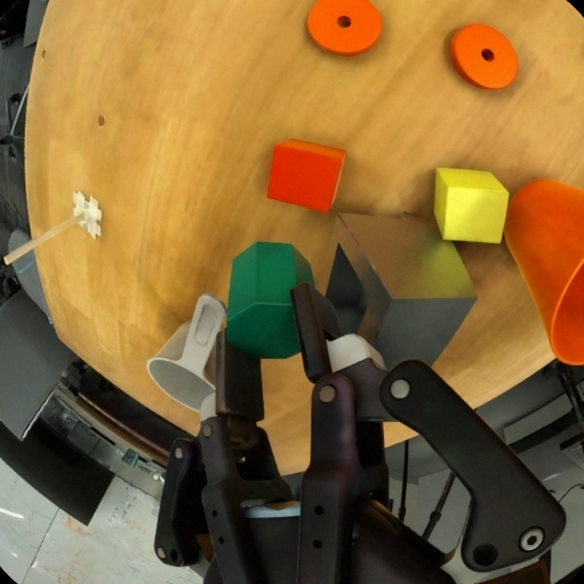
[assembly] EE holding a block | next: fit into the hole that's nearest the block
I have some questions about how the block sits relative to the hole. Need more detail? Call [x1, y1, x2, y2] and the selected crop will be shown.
[160, 180, 380, 400]
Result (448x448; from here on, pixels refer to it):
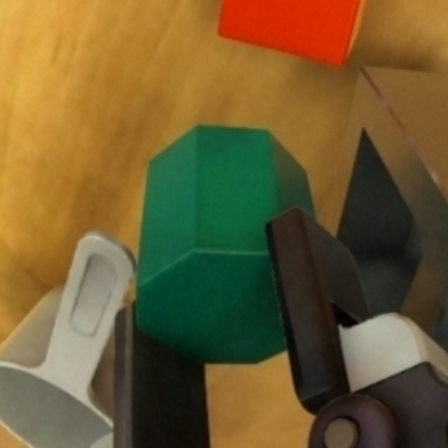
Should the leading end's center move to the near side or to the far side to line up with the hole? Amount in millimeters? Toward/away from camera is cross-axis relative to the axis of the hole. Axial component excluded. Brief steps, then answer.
Leading end at x=310, y=249, hole at x=368, y=251
Gap along the axis ≈ 13.1 mm
Pushed straight in, it lands at x=365, y=248
Its miss has a component of 3.2 px to the far side
Scale that way ≈ 1.56 px/mm
Offset = 3.2 / 1.56 = 2.1 mm
So: 2.1 mm to the near side
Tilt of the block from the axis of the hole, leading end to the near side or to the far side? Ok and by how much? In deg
1° to the near side
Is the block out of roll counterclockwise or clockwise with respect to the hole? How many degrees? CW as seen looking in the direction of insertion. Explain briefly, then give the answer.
Across its leading end, its midline runs from x=299, y=193 to x=323, y=318
Matched to the hole, that would run from x=298, y=198 to x=325, y=312
So it's rolled about 5° clockwise
So: 5° clockwise
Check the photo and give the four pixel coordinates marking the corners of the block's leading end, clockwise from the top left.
x=307, y=164, x=334, y=289, x=313, y=343, x=293, y=220
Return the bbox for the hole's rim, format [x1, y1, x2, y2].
[330, 125, 427, 380]
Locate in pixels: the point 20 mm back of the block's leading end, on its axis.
x=221, y=245
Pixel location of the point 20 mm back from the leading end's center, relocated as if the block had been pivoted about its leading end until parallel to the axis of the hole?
x=221, y=250
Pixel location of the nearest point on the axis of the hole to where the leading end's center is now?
x=313, y=252
